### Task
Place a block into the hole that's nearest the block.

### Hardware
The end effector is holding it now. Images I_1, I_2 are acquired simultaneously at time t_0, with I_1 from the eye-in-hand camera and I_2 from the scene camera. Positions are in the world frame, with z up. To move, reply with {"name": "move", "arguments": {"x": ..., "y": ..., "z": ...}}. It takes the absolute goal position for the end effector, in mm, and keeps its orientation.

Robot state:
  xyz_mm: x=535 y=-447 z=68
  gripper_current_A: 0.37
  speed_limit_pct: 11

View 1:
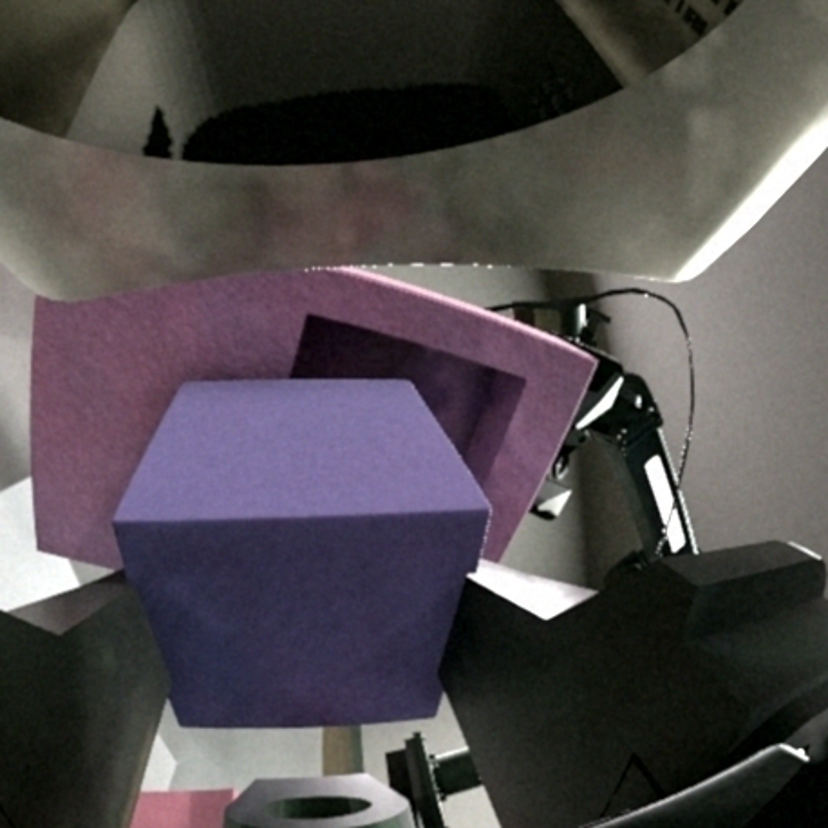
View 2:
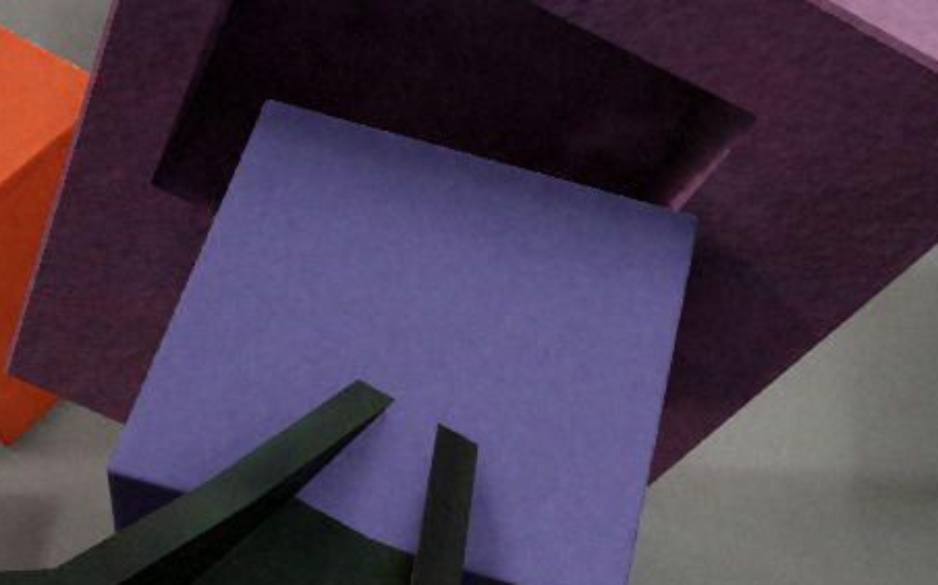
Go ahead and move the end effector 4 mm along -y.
{"name": "move", "arguments": {"x": 535, "y": -451, "z": 68}}
